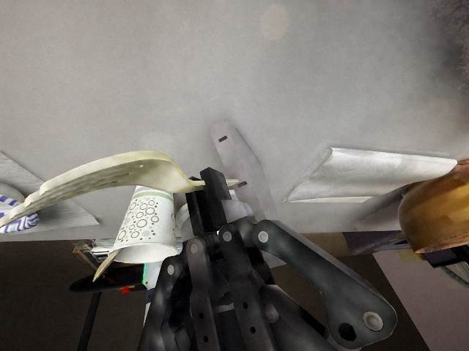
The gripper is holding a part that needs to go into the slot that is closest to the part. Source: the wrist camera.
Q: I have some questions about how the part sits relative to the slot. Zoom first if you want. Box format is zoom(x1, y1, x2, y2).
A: zoom(200, 140, 300, 240)
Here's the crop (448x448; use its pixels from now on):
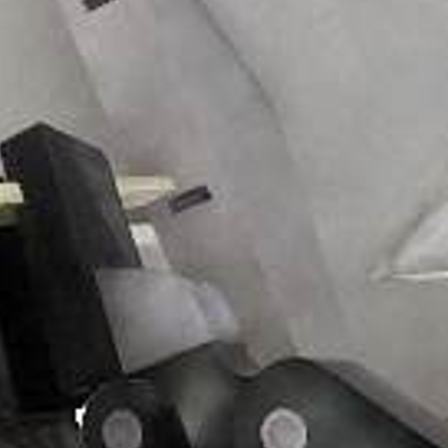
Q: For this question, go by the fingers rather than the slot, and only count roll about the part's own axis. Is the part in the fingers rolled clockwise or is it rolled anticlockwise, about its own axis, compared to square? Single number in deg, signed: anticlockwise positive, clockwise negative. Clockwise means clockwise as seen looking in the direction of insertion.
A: 2
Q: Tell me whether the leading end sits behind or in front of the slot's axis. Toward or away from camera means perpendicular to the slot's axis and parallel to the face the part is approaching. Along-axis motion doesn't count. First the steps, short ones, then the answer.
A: Leading end at (155, 191), slot at (188, 199)
Gap along the axis ≈ 12.0 mm
Pushed straight in, it lands at (171, 189)
Its miss has a component of 15.2 px away from the viewer
Scale that way ≈ 3.95 px/mm
Offset = 15.2 / 3.95 = 3.8 mm
Answer: behind
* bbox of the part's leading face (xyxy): [135, 175, 176, 206]
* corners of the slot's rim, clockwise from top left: (166, 200), (205, 182), (211, 198), (172, 215)
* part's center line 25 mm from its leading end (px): (116, 194)
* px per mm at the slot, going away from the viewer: 4.0
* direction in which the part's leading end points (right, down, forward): [0.31, 0.01, 0.95]
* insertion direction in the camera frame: [0.33, 0.00, 0.94]
